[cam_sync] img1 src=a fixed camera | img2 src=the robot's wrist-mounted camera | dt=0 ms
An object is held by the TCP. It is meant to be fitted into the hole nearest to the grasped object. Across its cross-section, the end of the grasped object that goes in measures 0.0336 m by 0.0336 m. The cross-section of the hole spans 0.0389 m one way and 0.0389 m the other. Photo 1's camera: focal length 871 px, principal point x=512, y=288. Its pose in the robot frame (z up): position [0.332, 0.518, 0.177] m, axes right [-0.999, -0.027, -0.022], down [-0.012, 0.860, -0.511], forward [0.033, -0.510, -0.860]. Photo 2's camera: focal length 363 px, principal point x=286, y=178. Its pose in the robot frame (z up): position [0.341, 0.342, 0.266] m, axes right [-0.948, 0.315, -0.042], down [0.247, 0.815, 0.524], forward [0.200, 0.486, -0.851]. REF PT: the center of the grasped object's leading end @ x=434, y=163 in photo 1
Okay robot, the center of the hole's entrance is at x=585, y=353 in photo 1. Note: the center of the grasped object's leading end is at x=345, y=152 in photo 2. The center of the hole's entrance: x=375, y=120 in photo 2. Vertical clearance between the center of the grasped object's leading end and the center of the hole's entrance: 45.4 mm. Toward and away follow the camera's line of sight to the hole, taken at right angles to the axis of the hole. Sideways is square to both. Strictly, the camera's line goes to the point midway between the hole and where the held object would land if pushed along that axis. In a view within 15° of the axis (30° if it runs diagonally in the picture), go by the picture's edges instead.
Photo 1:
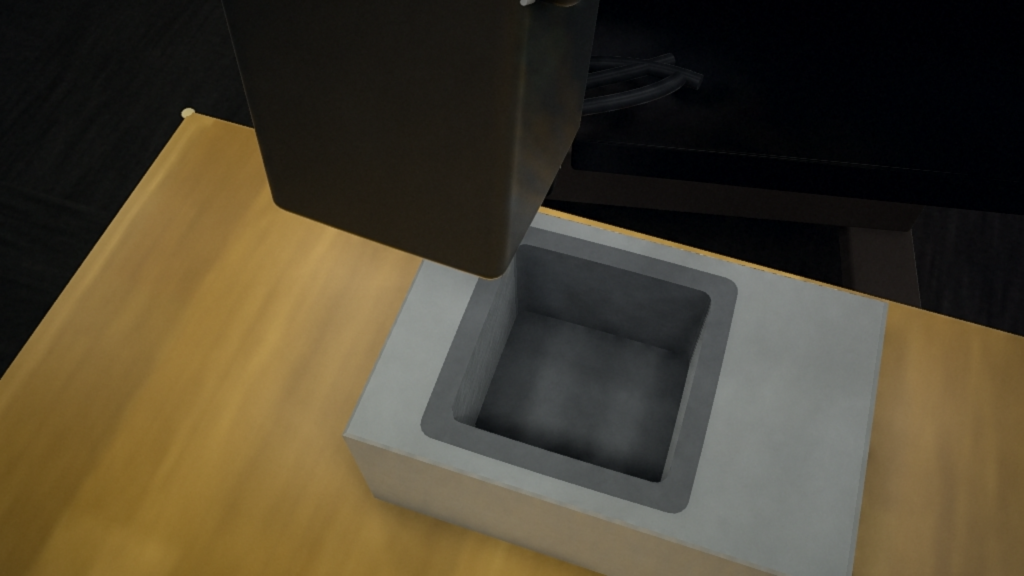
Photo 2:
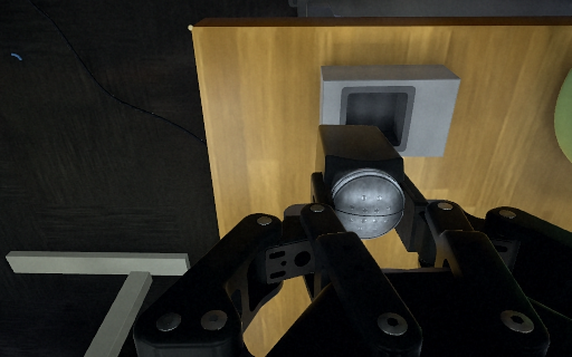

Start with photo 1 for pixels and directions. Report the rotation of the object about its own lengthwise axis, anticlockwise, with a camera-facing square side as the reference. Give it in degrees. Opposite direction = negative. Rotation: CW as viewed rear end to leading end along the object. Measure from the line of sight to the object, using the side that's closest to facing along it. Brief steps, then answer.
Across its leading end, its midline runs from x=327, y=129 to x=545, y=199
Square to the camera, that would run from x=312, y=165 to x=552, y=161
So it's rolled about 26° clockwise
Answer: -26
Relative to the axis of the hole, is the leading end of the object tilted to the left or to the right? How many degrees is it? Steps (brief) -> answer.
Leading end at x=434, y=163
20 mm back along its center line: x=430, y=45
If it were straight, that would be at x=417, y=58
The difference has a component of 12.3 px to the right
At about 8.28 px/mm, that's 12.3 / 8.28 = 1.5 mm
Its rear end leans asin(1.5 / 20) = 4° that way, so its leading end points to the left
Answer: 4 degrees left
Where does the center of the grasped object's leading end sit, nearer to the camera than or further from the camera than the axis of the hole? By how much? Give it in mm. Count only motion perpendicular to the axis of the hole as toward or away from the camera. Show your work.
Photo 1: leading end at x=434, y=163, hole at x=585, y=353
Photo 2: leading end at x=345, y=152, hole at x=375, y=120
Let g be the gap along the axis, d the offset away from photo 1's camera, and s the offset to the right in photo 1
s ≈ -22.9 mm
In photo 1 it looks 23.8 mm out along the axis: 0.45 g + 0.88 d + 0.15 s = 23.8
In photo 2 it looks 9.8 mm out along the axis: 0.42 g - 0.9 d + 0.11 s = 9.8
Solving: g = 45.6 mm, d = 7.6 mm
Answer: 7.6 mm further
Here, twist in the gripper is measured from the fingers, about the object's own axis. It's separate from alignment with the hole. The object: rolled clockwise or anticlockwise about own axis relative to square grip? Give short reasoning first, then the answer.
Across its leading end, its midline runs from x=327, y=129 to x=545, y=199
Square in the fingers, that would run from x=325, y=132 to x=547, y=195
So it's rolled about 2° clockwise
Answer: Clockwise
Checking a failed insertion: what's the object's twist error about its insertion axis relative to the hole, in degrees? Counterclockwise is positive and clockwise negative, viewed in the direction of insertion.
-3°
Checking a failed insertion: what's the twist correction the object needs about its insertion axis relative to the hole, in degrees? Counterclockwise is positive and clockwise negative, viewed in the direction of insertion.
3°
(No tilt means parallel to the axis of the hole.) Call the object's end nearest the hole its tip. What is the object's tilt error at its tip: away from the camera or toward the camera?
The tip is off by 6° toward the camera.
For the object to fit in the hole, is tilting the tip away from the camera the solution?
Yes
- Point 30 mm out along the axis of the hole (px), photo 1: x=595, y=264
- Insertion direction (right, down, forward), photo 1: [0.02, 0.51, 0.86]
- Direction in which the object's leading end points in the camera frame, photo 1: [-0.05, 0.60, 0.79]
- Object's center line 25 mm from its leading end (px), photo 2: x=351, y=169
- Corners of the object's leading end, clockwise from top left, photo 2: x=317, y=123, x=378, y=125, x=370, y=180, x=314, y=178
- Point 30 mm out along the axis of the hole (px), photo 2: x=383, y=140
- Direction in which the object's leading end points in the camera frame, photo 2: [0.01, -0.41, 0.91]
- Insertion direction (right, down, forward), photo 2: [0.04, -0.52, 0.85]
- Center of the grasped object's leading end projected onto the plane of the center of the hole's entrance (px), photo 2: x=338, y=121
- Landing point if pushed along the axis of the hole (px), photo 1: x=458, y=319
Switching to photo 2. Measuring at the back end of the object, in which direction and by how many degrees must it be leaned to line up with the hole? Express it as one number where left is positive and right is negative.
+4°
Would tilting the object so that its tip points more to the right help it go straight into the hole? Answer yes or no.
yes
